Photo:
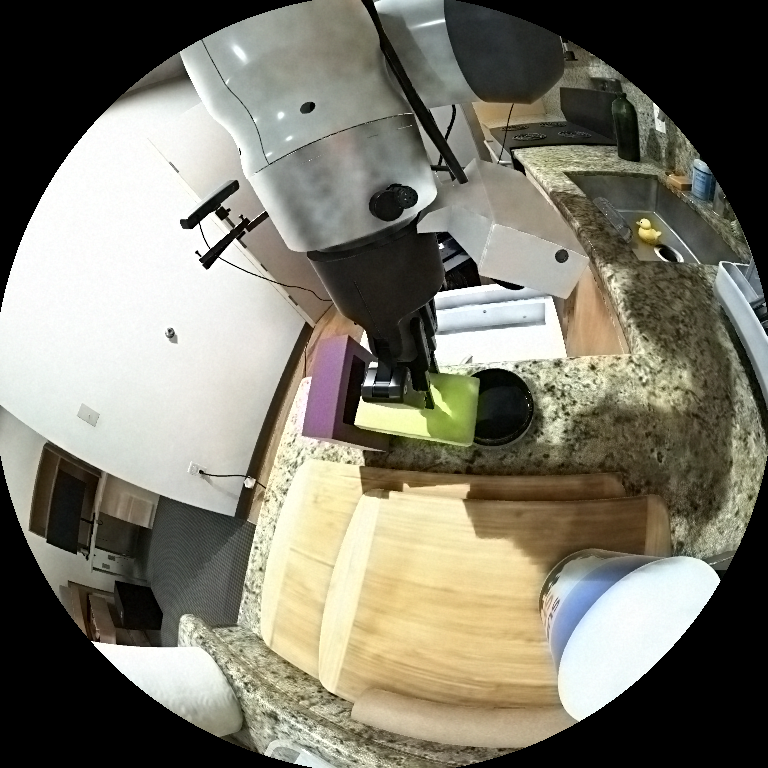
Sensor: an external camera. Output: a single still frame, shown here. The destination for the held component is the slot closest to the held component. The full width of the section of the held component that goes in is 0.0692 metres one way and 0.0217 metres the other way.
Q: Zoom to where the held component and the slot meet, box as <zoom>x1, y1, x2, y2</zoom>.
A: <zoom>290, 320, 500, 530</zoom>
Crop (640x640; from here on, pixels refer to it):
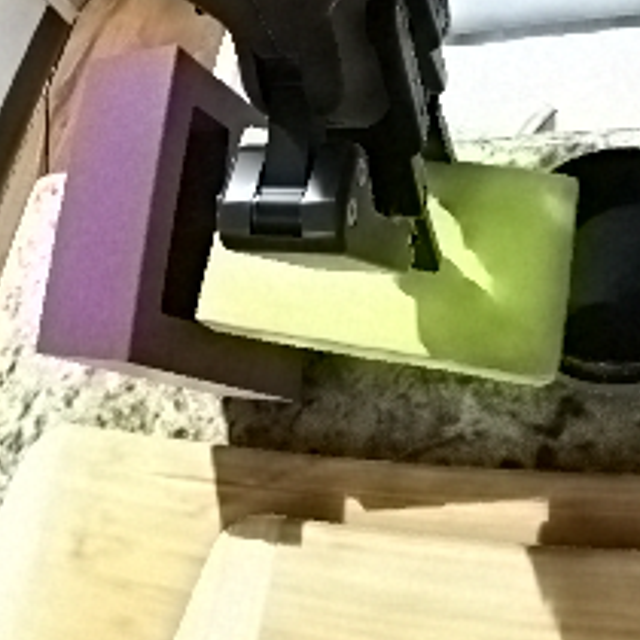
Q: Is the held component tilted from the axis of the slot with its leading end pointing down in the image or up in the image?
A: up
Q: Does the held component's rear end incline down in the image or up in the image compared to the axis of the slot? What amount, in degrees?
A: down, 12°
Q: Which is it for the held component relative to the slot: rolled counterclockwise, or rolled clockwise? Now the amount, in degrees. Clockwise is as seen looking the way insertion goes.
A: clockwise, 4°
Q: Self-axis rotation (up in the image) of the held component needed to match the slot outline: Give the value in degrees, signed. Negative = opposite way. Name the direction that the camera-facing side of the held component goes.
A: -4
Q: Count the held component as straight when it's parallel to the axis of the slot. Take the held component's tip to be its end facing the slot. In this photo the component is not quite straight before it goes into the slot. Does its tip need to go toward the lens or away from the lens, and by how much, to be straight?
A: Away from the lens, 17°
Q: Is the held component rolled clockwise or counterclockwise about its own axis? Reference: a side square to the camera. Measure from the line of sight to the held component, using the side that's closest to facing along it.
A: clockwise
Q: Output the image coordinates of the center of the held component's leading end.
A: x=223, y=228
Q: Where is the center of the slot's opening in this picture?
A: x=197, y=215
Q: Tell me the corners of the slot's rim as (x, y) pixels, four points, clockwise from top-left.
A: x=191, y=101, x=231, y=131, x=205, y=327, x=159, y=312
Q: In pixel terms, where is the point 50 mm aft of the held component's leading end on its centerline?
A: x=369, y=253
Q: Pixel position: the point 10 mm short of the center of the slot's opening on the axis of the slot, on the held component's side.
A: x=221, y=214
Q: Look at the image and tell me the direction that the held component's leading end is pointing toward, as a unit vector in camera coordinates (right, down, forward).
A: [-0.97, -0.16, 0.20]
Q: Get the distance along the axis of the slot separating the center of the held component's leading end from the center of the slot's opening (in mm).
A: 11.3 mm
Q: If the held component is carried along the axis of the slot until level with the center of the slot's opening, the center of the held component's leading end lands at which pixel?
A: x=196, y=229
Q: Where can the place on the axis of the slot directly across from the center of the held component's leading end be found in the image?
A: x=225, y=213
